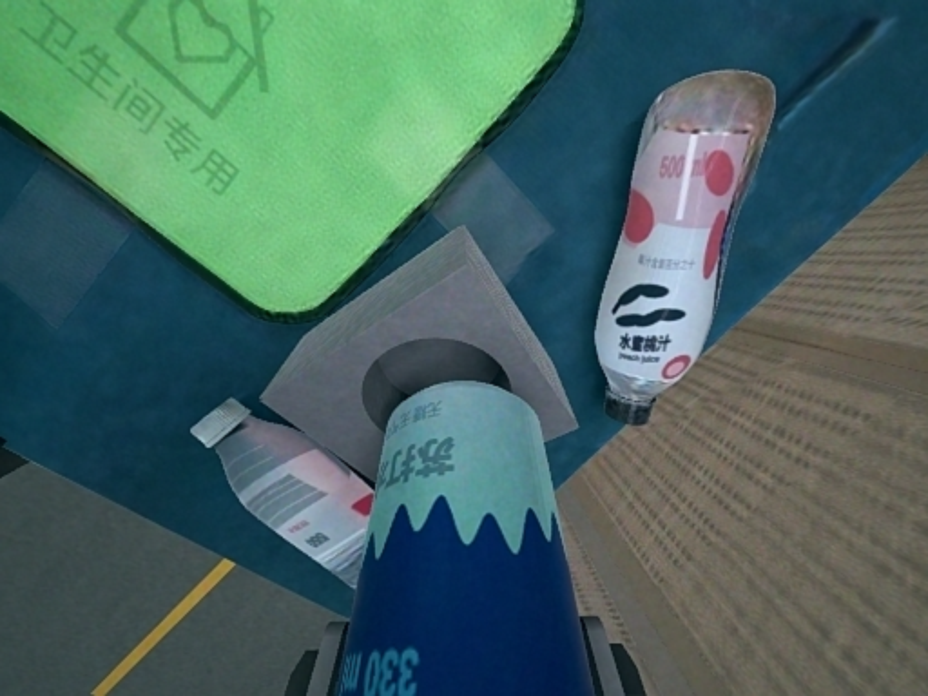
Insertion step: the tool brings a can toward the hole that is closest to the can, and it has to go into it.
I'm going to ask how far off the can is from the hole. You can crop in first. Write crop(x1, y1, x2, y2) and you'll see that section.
crop(160, 176, 680, 696)
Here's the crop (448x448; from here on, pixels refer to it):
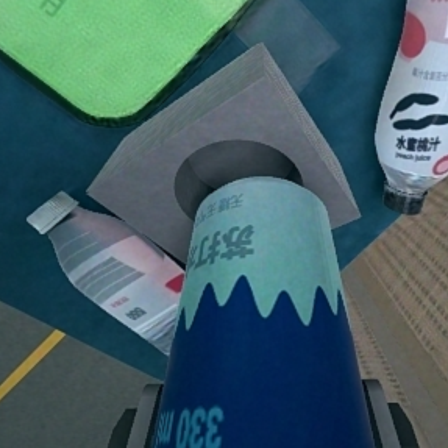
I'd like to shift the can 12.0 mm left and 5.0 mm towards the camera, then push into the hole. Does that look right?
No. Swing the can's rear end 9° towards the camera, pivoting on its leading end. Then make that move, and push it straight in.
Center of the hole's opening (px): (239, 193)
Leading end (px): (261, 209)
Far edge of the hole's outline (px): (240, 235)
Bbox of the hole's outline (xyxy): [173, 140, 303, 235]
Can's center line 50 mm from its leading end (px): (262, 314)
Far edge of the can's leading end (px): (260, 236)
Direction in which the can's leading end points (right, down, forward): [-0.01, -0.68, 0.73]
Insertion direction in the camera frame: [-0.02, -0.56, 0.83]
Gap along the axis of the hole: 6.1 mm
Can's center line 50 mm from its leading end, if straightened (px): (264, 305)
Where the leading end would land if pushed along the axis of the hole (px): (261, 200)
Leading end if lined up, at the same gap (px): (239, 202)
